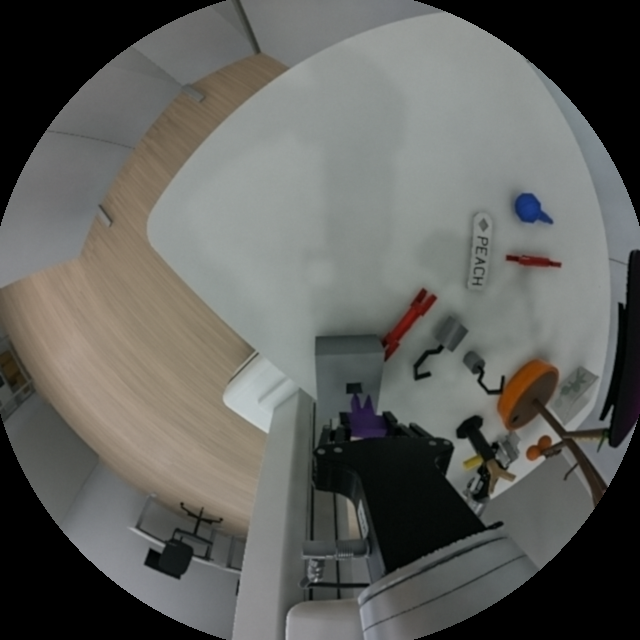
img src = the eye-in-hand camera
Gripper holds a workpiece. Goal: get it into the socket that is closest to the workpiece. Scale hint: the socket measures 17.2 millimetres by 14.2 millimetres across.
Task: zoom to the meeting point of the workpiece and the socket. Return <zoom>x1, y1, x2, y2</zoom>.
<zoom>310, 350, 410, 450</zoom>
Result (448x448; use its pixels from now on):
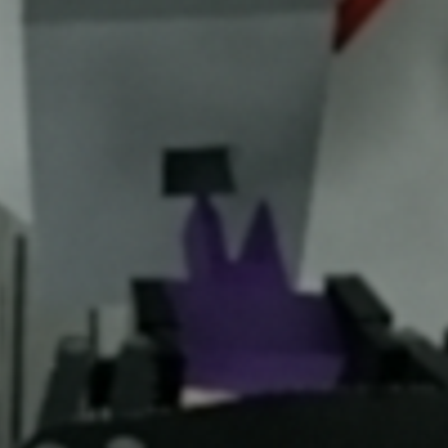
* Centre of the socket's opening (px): (201, 171)
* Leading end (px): (224, 217)
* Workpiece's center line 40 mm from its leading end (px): (252, 358)
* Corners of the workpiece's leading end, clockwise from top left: (197, 190), (268, 199), (250, 243), (180, 235)
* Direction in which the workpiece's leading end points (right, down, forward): [0.00, -0.38, 0.93]
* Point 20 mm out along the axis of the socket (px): (213, 233)
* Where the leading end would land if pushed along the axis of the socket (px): (218, 191)

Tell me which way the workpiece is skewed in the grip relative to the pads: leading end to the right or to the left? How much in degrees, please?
Left, 0.1°

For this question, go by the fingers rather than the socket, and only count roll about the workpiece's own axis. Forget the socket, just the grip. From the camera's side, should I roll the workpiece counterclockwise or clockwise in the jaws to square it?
counterclockwise

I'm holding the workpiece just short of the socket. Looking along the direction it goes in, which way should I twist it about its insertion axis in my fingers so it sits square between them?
Counterclockwise

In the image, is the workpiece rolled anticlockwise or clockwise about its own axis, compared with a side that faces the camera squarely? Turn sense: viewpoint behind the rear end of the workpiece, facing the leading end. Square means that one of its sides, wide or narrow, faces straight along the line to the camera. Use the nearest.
Clockwise

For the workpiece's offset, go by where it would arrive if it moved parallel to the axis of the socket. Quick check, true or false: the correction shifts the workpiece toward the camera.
True

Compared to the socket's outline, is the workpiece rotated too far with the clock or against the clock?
with

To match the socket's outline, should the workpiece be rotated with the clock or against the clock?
against
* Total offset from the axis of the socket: 7 mm
